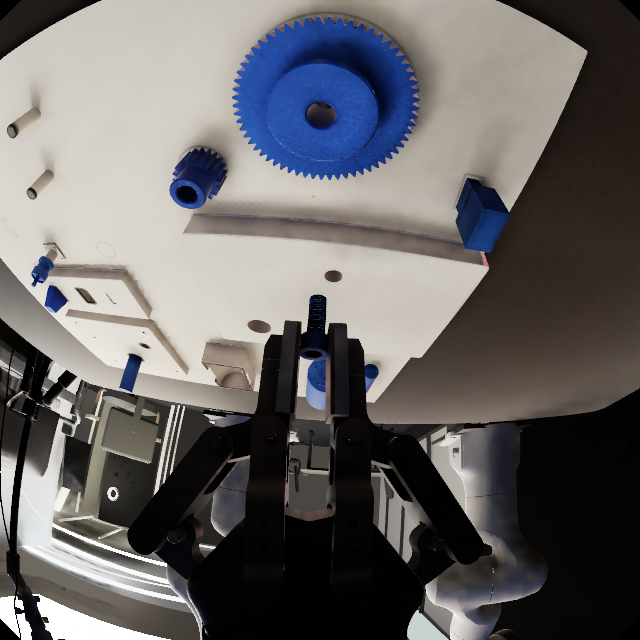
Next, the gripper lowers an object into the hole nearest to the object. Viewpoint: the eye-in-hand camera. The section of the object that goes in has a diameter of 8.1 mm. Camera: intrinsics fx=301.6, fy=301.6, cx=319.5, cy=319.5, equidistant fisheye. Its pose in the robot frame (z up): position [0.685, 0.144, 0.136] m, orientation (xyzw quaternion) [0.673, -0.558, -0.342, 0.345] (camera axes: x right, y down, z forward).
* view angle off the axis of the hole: 50°
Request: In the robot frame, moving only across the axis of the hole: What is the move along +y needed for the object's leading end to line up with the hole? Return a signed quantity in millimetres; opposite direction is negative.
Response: -6.9
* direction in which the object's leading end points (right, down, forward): [0.06, -0.84, 0.53]
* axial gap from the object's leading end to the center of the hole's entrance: 17.7 mm
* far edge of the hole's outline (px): (332, 282)
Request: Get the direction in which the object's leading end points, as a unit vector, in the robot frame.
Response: [-0.01, 0.01, -1.00]
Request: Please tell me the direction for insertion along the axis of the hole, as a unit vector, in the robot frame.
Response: [0.00, 0.00, -1.00]
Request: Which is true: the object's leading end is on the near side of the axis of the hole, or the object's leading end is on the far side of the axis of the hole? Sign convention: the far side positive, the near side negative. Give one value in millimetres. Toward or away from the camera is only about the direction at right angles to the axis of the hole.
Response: -4.5
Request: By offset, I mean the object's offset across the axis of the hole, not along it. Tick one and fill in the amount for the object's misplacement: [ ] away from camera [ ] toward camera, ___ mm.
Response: Toward camera, 4.5 mm
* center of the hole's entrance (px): (333, 276)
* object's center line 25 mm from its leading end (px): (314, 347)
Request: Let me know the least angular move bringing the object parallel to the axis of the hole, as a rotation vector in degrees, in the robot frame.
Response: [-1, 0, 0]
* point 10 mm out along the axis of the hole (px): (332, 292)
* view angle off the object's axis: 54°
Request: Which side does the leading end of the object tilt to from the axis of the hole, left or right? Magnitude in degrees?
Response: left, 1°
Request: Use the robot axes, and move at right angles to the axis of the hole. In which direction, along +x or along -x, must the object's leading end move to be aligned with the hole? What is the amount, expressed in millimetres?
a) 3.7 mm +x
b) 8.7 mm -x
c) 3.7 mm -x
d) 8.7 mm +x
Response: c
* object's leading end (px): (318, 298)
